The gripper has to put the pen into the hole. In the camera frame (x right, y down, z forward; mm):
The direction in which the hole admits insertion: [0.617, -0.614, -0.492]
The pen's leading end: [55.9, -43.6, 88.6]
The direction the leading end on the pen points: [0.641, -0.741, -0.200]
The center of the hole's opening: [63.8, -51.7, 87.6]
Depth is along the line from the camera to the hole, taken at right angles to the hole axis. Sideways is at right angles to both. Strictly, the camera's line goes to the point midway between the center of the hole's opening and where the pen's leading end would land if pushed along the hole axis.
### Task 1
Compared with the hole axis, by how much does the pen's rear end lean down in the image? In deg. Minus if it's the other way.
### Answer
5
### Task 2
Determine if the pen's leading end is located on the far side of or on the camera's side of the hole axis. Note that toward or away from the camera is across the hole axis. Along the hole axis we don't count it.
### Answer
camera's side
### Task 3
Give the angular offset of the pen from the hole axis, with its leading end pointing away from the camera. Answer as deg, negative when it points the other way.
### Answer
18
